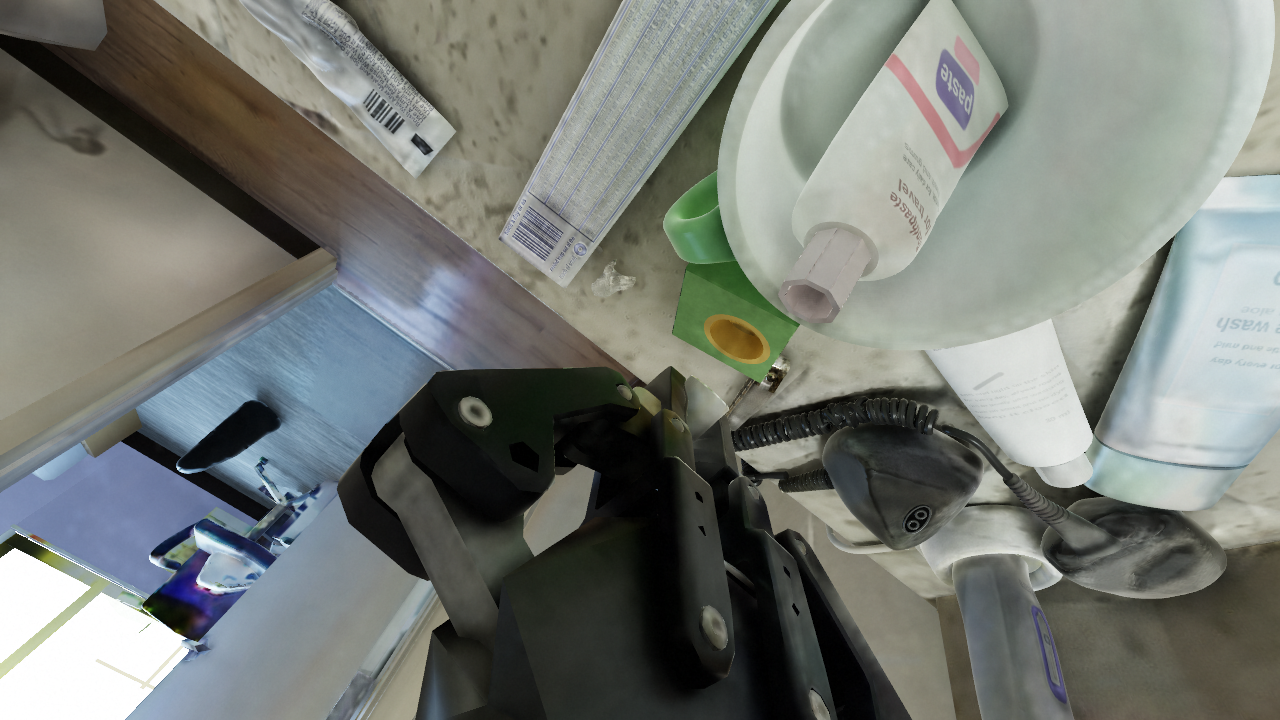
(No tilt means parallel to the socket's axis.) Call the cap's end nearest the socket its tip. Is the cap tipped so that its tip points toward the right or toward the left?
Its tip points toward the right.
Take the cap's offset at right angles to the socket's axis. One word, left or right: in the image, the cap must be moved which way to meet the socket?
left
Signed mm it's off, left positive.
-1.7 mm
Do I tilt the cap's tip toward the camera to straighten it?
No.
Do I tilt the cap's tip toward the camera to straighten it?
No.
